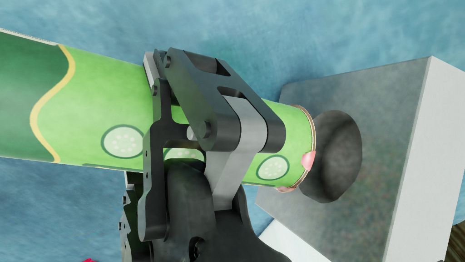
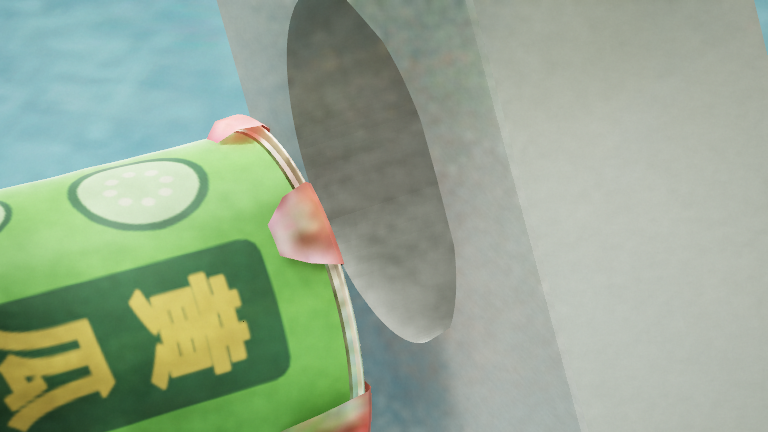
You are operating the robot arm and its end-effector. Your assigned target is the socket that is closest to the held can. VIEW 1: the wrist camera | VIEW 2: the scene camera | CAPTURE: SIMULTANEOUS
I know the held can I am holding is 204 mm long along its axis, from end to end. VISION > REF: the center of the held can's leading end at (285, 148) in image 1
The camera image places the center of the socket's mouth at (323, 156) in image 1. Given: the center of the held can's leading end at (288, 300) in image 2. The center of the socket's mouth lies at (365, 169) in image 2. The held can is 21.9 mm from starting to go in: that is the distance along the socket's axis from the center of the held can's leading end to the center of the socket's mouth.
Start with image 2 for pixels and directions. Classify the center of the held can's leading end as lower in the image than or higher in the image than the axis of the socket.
lower

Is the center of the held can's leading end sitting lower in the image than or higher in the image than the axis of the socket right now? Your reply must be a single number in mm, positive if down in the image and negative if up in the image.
19

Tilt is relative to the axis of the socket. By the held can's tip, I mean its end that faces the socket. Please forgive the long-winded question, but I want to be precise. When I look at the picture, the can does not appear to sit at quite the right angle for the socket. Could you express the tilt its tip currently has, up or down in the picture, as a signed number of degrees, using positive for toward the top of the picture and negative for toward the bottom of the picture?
-2.9°

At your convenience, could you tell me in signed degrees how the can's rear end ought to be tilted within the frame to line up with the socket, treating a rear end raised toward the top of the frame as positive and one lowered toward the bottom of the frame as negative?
-2.9°

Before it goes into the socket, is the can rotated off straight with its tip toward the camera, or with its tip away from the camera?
It's rotated with its tip away from the camera.

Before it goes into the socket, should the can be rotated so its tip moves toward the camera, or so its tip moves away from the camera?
It should be rotated so its tip moves toward the camera.

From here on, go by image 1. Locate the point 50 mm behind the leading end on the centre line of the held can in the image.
(228, 137)

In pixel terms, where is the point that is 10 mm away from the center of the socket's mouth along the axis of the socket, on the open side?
(312, 153)

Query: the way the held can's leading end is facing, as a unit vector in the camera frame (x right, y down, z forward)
[0.90, 0.18, 0.40]

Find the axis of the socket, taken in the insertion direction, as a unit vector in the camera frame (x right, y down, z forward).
[0.91, 0.23, 0.35]

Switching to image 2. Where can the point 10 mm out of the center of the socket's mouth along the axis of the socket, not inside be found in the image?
(316, 184)

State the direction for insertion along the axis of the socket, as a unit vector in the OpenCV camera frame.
[0.89, -0.30, 0.33]

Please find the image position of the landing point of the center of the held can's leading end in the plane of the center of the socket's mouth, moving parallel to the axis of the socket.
(393, 263)

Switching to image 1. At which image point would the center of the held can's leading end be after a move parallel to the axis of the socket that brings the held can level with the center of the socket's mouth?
(307, 153)

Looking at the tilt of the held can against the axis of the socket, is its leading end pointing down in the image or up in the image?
up
